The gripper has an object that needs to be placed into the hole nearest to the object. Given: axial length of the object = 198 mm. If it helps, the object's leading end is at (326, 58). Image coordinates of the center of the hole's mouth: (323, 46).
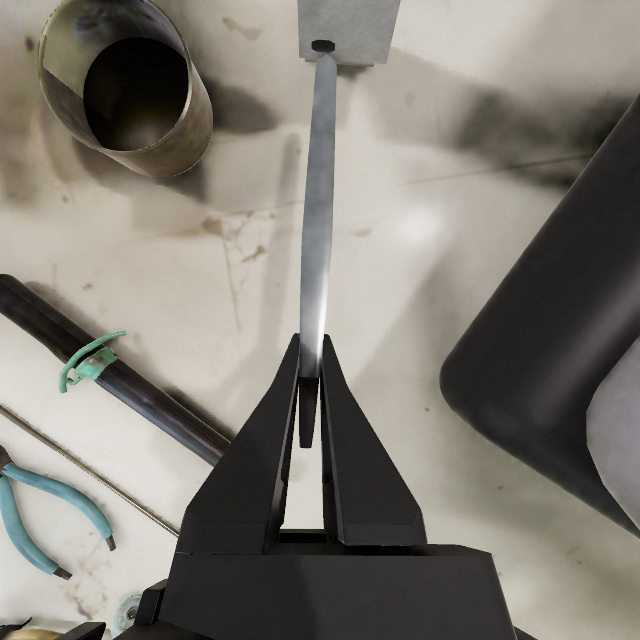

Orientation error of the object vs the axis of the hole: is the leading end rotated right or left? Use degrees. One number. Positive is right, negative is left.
0
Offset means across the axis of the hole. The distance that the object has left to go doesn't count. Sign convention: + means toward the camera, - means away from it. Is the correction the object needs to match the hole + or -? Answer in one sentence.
The correction is +.
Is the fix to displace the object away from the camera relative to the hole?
No
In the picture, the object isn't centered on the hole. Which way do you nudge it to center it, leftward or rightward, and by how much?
Leftward, 2.3 mm
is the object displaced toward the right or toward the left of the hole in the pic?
toward the right
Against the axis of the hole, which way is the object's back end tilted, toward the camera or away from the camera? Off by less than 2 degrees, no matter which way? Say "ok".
Away
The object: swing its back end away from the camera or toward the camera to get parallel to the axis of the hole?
Toward
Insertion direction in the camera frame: [0.04, -0.95, 0.30]
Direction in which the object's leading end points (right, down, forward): [0.05, -0.99, 0.09]
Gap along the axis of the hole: 4.9 mm
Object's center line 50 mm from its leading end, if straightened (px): (323, 124)
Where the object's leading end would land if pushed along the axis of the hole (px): (327, 52)
